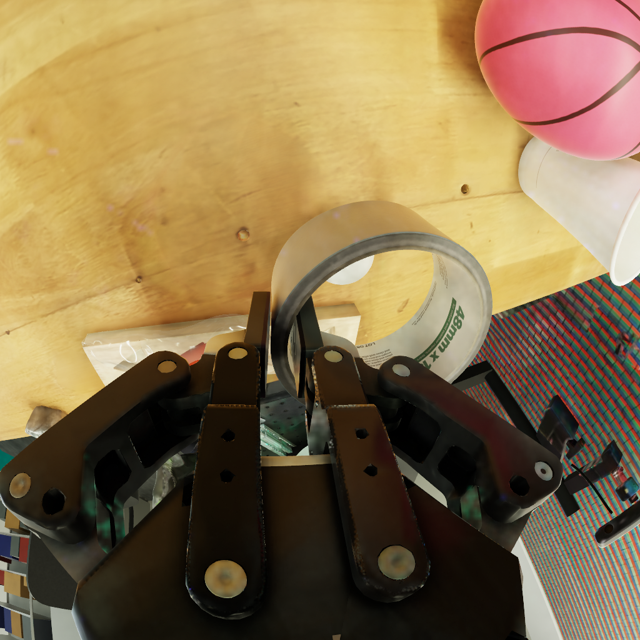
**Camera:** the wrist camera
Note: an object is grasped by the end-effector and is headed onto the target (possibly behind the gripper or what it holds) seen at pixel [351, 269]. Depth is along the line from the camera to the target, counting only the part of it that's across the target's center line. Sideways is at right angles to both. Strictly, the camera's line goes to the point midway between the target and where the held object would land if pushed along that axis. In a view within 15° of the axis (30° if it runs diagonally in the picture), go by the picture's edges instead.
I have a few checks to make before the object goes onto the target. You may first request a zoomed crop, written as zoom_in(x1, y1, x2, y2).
zoom_in(190, 170, 430, 410)
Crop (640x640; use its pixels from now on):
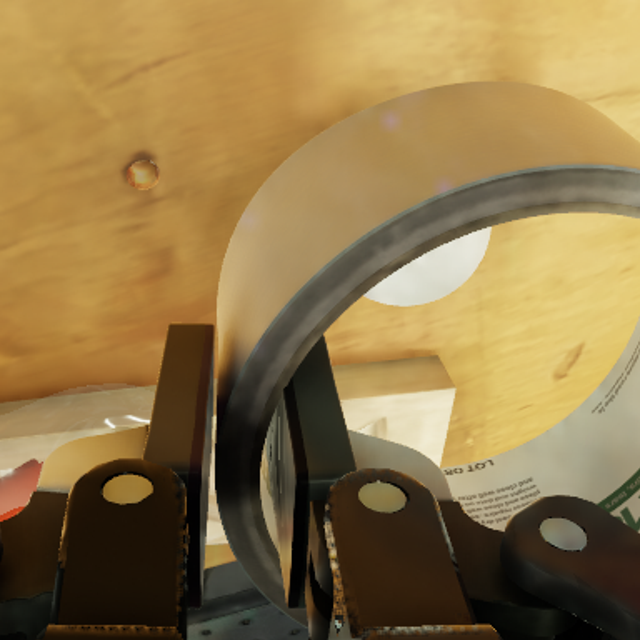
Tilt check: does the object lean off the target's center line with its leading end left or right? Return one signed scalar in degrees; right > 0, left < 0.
1
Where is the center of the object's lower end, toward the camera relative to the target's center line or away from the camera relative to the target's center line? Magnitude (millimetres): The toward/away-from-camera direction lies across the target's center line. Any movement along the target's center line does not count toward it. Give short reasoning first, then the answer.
Leading end at (460, 311), target at (430, 264)
Gap along the axis ≈ 20.5 mm
Pushed straight on, it lands at (427, 254)
Its miss has a component of 10.5 px toward the camera
Scale that way ≈ 3.75 px/mm
Offset = 10.5 / 3.75 = 2.8 mm
Answer: toward, 2.8 mm
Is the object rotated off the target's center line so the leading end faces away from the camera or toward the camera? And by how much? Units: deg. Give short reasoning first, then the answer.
If it were straight, the object would be seen about 42° from end-on
It's seen about 32° from end-on
Its rear end leans 42 - 32 = 10° toward the camera, so its leading end points away from the camera
Answer: away, 10 degrees
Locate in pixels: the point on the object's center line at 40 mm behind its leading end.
(524, 436)
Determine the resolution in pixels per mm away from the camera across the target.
3.7
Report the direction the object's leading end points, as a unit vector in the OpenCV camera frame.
[-0.14, -0.56, 0.82]
